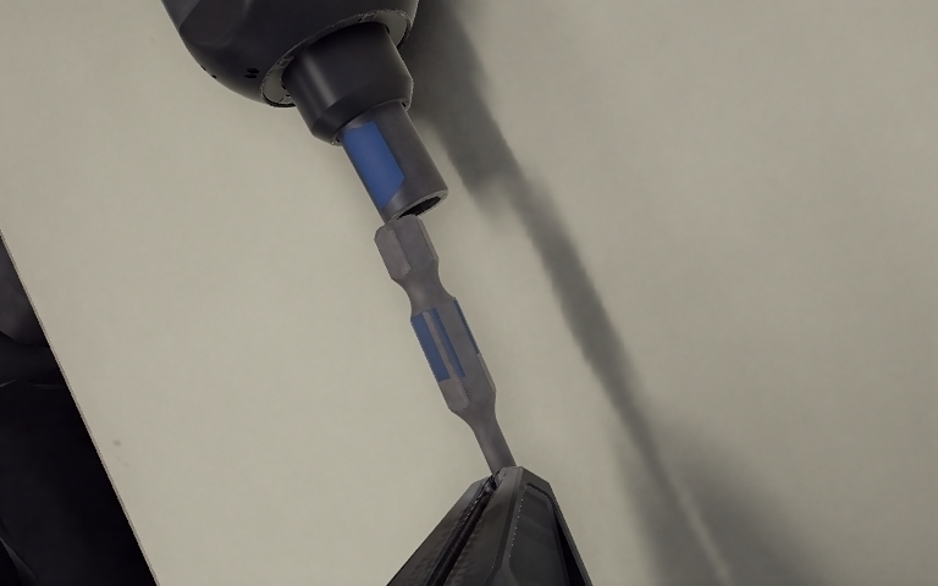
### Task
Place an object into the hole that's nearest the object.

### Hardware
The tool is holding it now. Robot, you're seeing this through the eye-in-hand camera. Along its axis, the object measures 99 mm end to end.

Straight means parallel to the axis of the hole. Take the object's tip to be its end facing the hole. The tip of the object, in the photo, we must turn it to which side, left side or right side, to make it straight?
left

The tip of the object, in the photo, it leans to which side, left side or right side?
right

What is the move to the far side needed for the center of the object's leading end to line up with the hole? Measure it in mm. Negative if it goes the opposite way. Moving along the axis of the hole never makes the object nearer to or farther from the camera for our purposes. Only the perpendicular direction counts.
8.5

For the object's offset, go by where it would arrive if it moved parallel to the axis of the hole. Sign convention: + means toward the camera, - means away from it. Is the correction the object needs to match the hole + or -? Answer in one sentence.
The correction is -.

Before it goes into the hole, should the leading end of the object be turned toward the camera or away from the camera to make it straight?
away

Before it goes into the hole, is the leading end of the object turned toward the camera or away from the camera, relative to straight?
toward

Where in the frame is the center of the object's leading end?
[394, 222]

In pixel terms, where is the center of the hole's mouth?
[418, 209]

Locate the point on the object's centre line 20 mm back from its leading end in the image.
[456, 361]

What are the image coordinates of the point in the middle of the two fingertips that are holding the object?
[510, 480]

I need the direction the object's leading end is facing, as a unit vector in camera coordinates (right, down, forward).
[-0.40, -0.91, 0.01]

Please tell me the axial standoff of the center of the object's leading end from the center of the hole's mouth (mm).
1.6

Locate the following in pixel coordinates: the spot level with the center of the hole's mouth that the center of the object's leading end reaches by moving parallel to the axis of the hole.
[389, 211]

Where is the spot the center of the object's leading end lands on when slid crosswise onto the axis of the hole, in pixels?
[424, 219]

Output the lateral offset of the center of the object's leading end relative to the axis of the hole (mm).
9.3

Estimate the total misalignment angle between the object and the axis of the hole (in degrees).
6.2
